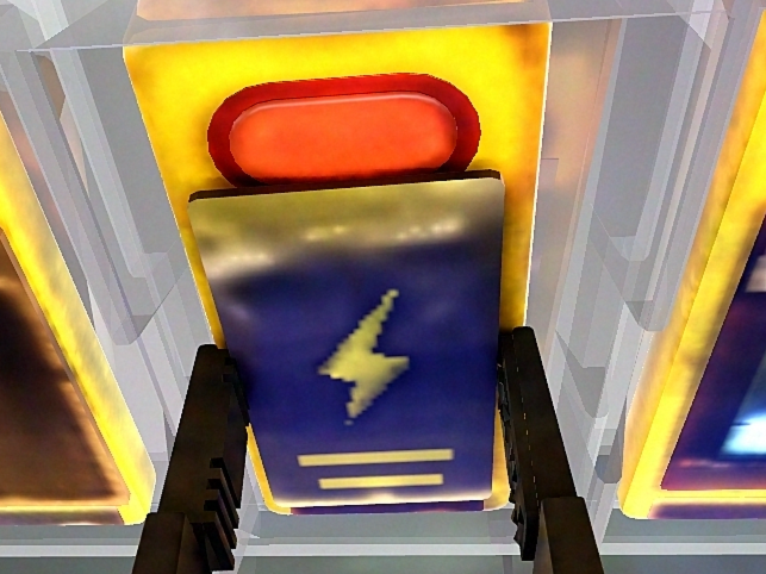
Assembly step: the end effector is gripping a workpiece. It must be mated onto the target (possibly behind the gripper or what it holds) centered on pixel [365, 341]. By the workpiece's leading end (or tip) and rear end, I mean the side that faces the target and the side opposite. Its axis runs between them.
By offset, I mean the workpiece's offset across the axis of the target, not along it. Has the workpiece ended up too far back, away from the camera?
Yes
